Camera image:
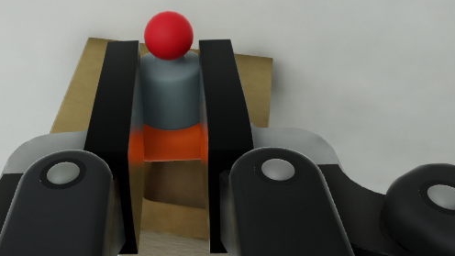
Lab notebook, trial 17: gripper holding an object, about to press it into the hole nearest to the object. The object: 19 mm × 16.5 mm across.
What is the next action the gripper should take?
Swing the object's back end 19° nearer to the camera, pivoting on its leading end. Twist it 12° clockwise, as seen from its back end. Move the object 3.6 mm to the right and 3.1 mm further from the camera. Then guide it straight in.
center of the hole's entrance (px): [187, 162]
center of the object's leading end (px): [172, 139]
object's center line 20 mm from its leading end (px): [169, 62]
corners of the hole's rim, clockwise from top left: [154, 118], [234, 129], [225, 212], [135, 198]
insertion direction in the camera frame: [0.02, 0.61, 0.79]
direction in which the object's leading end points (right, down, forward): [0.04, 0.83, 0.55]
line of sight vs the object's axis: 53°
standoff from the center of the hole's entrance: 15.1 mm
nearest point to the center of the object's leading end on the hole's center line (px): [188, 128]
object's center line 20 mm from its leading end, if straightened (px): [171, 82]
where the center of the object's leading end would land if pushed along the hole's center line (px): [173, 172]
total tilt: 19°
